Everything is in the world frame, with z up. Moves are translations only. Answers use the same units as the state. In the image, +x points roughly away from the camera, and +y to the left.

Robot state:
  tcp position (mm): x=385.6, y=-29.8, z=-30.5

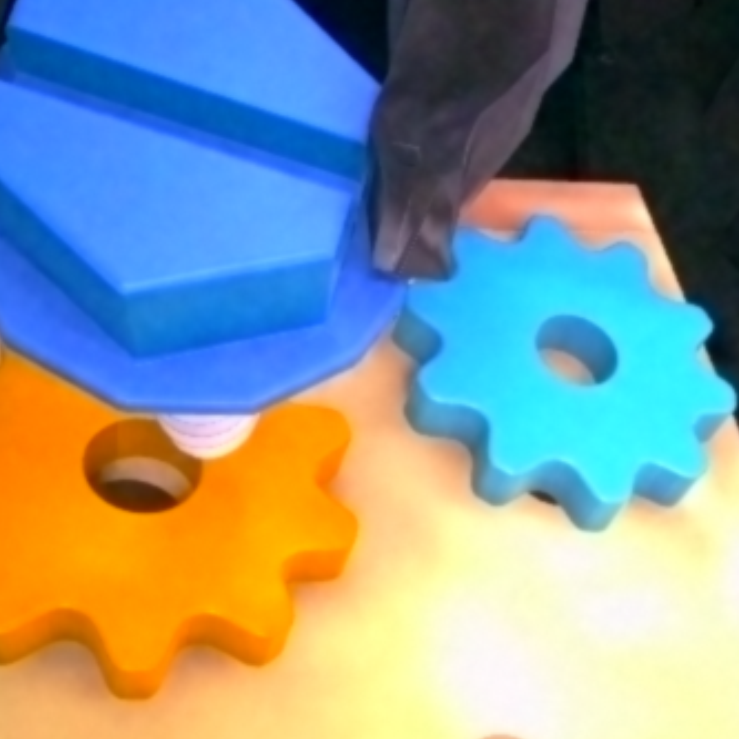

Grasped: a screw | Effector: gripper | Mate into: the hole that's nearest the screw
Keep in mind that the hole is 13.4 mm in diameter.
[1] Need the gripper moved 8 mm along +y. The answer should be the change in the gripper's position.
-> x=0.0, y=8.0, z=0.0
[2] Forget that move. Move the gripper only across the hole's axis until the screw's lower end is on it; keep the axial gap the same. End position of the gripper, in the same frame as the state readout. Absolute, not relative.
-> x=384.9, y=-23.1, z=-30.5
